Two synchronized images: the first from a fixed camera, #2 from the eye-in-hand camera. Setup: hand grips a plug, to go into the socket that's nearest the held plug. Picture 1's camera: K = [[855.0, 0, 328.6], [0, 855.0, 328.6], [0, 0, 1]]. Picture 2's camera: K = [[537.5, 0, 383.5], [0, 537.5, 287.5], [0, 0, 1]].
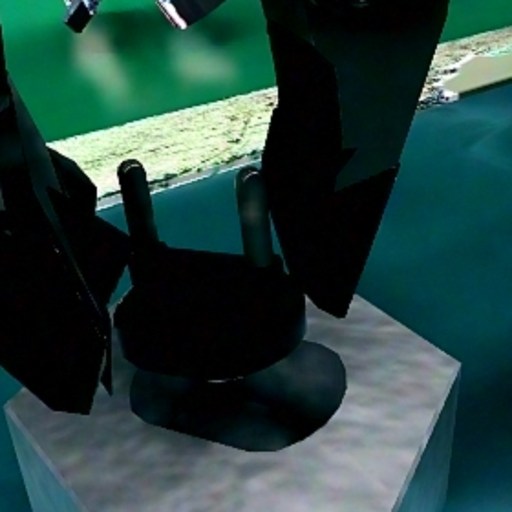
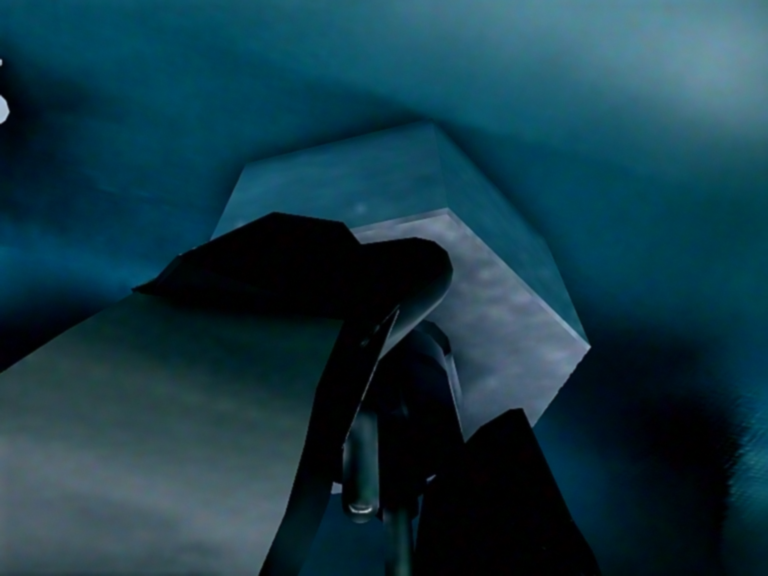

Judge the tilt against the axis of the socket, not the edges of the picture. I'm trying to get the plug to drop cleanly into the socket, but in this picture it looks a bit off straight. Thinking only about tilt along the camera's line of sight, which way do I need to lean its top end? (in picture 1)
Toward the camera
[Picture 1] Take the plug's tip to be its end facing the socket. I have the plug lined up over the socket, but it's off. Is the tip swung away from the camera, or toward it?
Toward the camera.
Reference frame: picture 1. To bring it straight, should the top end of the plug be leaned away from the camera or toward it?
Lean it 6 degrees toward the camera.
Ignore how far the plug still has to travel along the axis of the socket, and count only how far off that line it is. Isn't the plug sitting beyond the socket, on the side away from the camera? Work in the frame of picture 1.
Yes
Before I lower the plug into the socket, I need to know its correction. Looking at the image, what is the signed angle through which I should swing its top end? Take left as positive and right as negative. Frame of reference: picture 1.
-3°
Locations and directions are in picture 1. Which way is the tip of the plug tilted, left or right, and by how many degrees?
Right, 3 degrees
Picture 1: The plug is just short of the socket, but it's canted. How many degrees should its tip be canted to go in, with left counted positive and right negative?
+3°
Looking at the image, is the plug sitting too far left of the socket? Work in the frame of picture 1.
Yes
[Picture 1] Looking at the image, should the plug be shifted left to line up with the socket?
No
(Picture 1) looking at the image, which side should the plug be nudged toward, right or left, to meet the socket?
right
